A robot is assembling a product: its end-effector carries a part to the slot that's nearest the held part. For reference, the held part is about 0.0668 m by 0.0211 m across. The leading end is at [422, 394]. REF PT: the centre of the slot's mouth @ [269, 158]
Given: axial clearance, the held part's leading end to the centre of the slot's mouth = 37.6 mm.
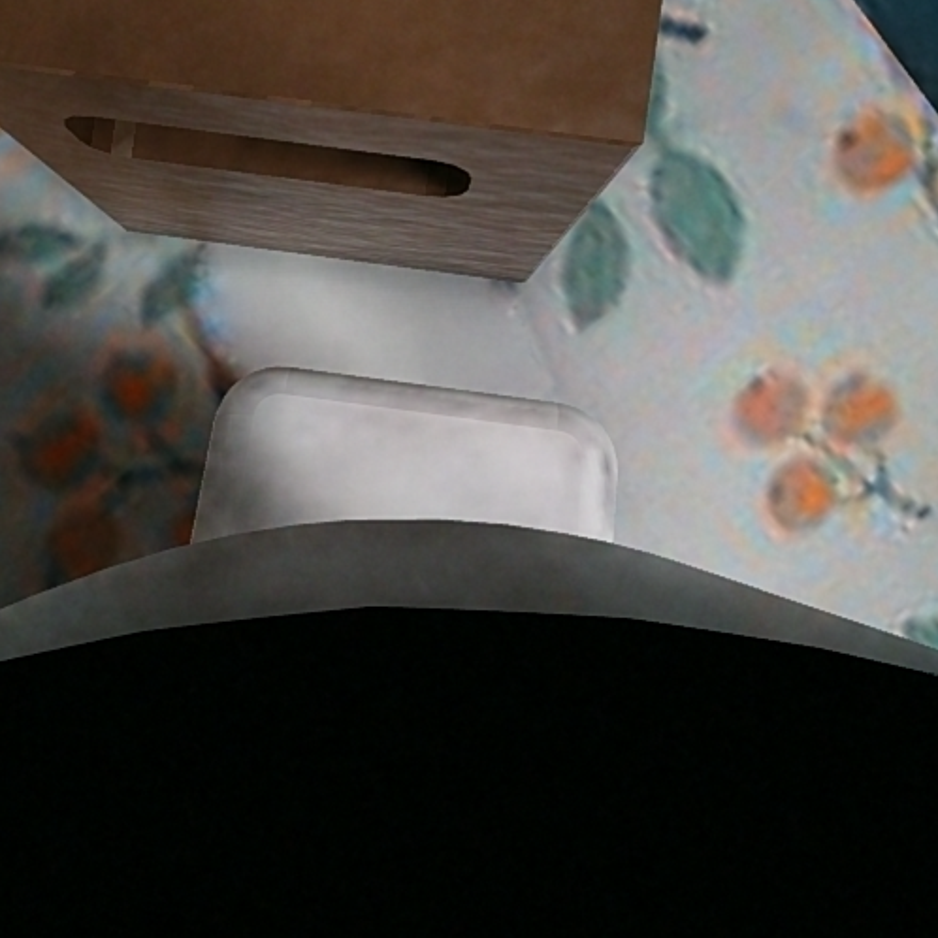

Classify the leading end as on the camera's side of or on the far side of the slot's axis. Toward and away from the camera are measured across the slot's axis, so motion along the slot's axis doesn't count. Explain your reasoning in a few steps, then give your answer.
Leading end at [422, 394], slot at [269, 158]
Gap along the axis ≈ 37.6 mm
Pushed straight in, it lands at [452, 177]
Its miss has a component of 7.6 px towards the camera
Scale that way ≈ 1.48 px/mm
Offset = 7.6 / 1.48 = 5.1 mm
Answer: camera's side

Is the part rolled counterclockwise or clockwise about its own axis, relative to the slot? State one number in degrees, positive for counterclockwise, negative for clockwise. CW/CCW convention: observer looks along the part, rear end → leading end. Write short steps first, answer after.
Across its leading end, its midline runs from [264, 372] to [582, 416]
Matched to the slot, that would run from [264, 373] to [582, 416]
So it's rolled about 1° clockwise
Answer: -1

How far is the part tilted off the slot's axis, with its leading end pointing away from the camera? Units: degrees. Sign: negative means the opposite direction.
+19

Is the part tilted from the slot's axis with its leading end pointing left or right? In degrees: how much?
right, 1°

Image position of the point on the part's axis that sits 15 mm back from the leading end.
[412, 477]

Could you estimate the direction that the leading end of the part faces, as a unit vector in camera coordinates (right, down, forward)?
[0.14, -0.93, 0.34]

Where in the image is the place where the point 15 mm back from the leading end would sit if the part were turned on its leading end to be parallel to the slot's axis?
[410, 481]

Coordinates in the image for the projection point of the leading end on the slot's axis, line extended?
[240, 370]
